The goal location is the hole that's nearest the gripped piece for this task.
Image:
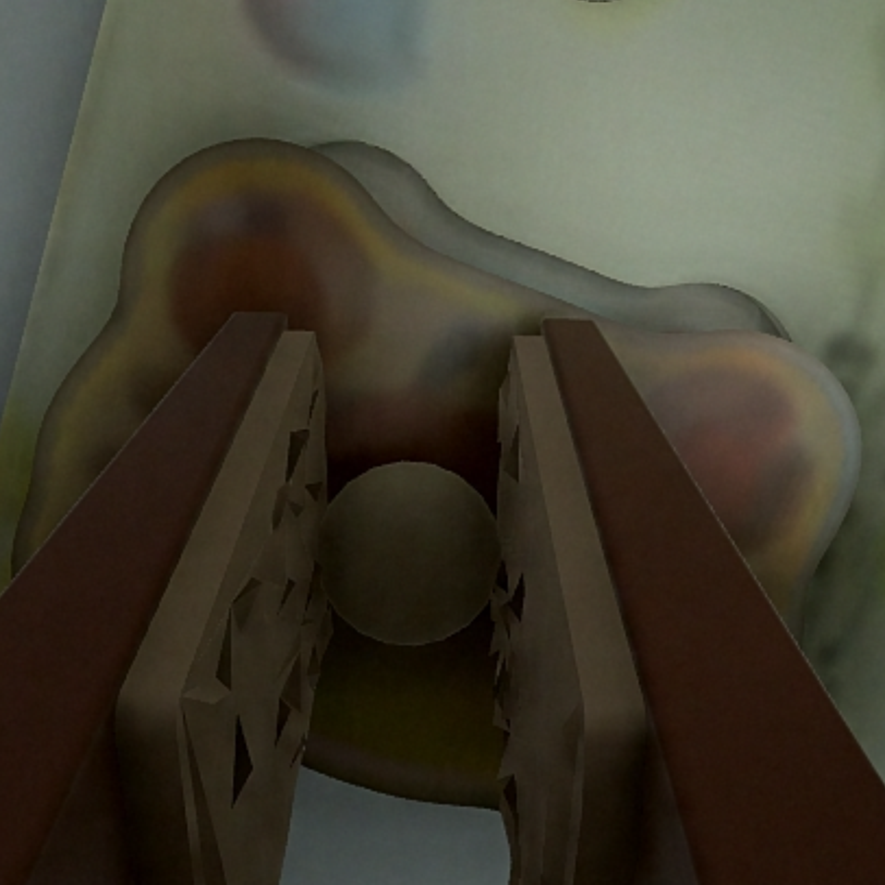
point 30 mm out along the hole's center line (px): (498, 525)
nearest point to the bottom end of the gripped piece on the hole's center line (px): (490, 494)
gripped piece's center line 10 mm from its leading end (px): (440, 537)
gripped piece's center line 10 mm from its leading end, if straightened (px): (440, 557)

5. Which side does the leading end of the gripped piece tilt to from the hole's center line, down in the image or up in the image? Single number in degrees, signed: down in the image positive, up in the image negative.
8

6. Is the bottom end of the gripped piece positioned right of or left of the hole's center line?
left

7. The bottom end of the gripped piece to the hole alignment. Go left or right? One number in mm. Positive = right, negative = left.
4.0

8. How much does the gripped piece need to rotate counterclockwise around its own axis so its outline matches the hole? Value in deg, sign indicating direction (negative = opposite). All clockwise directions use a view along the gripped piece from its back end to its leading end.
0
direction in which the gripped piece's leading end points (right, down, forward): [-0.02, -0.13, 0.99]
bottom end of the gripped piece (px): (439, 517)

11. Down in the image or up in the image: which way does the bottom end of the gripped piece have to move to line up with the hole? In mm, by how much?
1.9 mm up

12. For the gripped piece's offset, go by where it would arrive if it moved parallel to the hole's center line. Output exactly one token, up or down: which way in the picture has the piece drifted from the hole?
down
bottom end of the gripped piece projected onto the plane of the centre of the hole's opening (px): (437, 457)

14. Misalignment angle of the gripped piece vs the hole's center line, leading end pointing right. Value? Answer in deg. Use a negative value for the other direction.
0

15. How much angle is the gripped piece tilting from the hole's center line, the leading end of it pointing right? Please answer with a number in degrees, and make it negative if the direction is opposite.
0
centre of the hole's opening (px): (477, 438)
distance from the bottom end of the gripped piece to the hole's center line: 4.4 mm
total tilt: 8°
